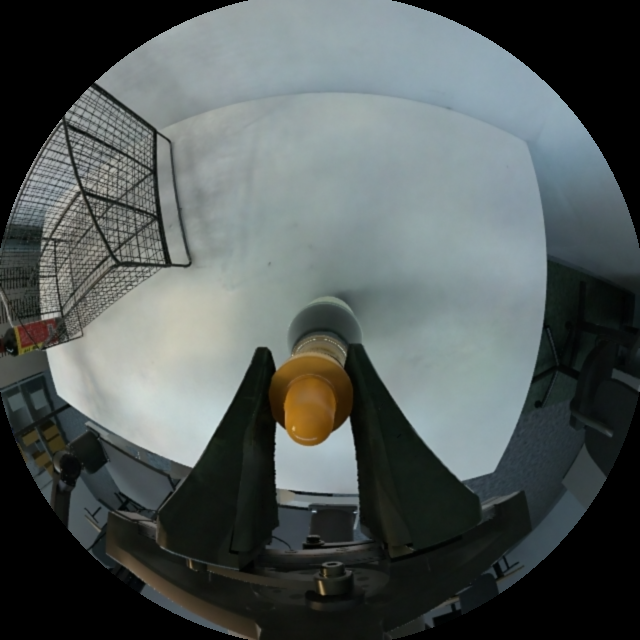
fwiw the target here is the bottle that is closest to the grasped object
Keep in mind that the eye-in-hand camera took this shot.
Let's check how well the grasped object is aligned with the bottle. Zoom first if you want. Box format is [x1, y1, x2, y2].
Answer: [220, 290, 470, 540]
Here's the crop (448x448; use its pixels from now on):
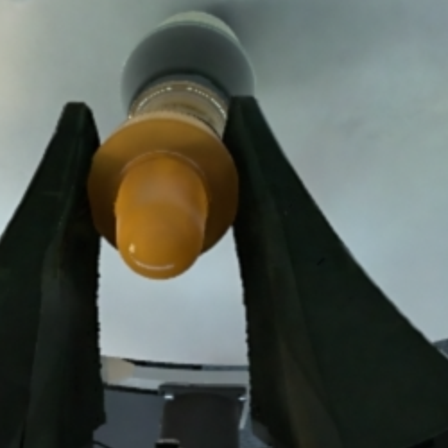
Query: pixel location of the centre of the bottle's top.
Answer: [174, 160]
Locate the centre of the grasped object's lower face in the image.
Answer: [163, 174]
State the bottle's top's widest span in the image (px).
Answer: 104 px
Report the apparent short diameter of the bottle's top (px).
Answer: 93 px
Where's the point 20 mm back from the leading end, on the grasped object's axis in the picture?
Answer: [162, 197]
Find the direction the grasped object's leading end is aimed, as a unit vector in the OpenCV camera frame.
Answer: [-0.02, 0.08, 1.00]
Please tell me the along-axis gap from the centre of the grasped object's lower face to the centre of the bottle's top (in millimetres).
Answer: 5.0 mm
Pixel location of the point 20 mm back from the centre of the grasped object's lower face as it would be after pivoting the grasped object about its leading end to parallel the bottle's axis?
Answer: [153, 219]
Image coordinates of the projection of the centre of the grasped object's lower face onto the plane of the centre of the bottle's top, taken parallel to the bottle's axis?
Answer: [165, 165]
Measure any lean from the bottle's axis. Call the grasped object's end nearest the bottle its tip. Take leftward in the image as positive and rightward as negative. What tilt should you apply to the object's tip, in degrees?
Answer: -2°
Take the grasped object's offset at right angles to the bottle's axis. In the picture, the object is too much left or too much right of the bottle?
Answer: Too much left
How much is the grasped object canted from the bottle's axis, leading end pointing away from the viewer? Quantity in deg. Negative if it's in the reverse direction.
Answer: +14
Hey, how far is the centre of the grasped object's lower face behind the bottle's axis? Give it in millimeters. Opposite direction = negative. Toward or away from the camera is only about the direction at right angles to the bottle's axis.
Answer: +1.9
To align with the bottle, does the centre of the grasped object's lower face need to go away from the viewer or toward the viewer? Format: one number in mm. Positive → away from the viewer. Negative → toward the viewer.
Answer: -1.9
